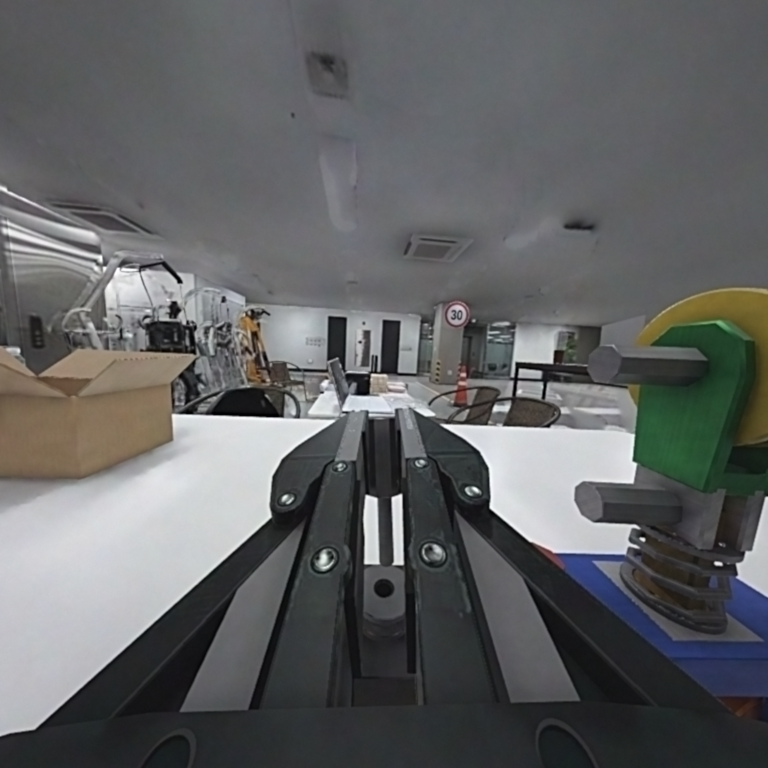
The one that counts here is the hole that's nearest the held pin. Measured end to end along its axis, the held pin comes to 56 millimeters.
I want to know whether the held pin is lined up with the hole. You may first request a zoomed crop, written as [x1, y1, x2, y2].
[290, 450, 480, 640]
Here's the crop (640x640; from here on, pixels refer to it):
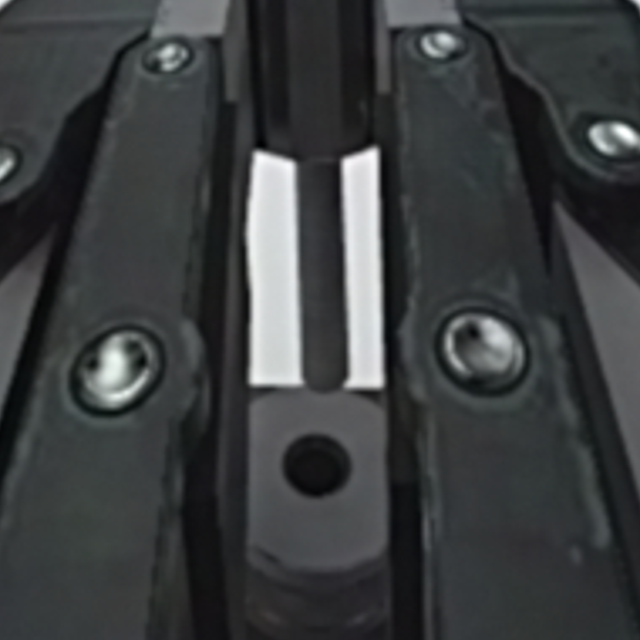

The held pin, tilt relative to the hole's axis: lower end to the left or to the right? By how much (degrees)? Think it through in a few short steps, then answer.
Lower end at (325, 383)
30 mm back along its center line: (316, 110)
If it were straight, that would be at (339, 138)
The difference has a component of 25.6 px to the left
At about 8.64 px/mm, that's 25.6 / 8.64 = 3.0 mm
Its top leans asin(3.0 / 30) = 6° that way, so its lower end points to the right
Answer: 6° right

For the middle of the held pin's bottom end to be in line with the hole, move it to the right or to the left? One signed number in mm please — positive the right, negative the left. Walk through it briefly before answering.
Lower end at (325, 383), hole at (316, 465)
Gap along the axis ≈ 13.4 mm
Pushed straight in, it lands at (319, 486)
Its miss has a component of 4.5 px to the right
Scale that way ≈ 8.43 px/mm
Offset = 4.5 / 8.43 = 0.5 mm
Answer: -0.5

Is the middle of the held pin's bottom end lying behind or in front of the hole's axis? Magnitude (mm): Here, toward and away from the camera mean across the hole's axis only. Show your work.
Lower end at (325, 383), hole at (316, 465)
Gap along the axis ≈ 13.4 mm
Pushed straight in, it lands at (319, 486)
Its miss has a component of 21.5 px toward the viewer
Scale that way ≈ 7.96 px/mm
Offset = 21.5 / 7.96 = 2.7 mm
Answer: 2.7 mm in front

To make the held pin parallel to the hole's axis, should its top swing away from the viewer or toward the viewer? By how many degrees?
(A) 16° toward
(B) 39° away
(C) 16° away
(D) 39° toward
A

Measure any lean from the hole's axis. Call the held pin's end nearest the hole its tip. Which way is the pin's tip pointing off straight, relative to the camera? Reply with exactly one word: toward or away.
toward

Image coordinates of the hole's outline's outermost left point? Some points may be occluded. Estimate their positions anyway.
(286, 462)

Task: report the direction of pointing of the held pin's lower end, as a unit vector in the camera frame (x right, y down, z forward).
[0.04, 0.99, -0.16]

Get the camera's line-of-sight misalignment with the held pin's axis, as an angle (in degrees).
63
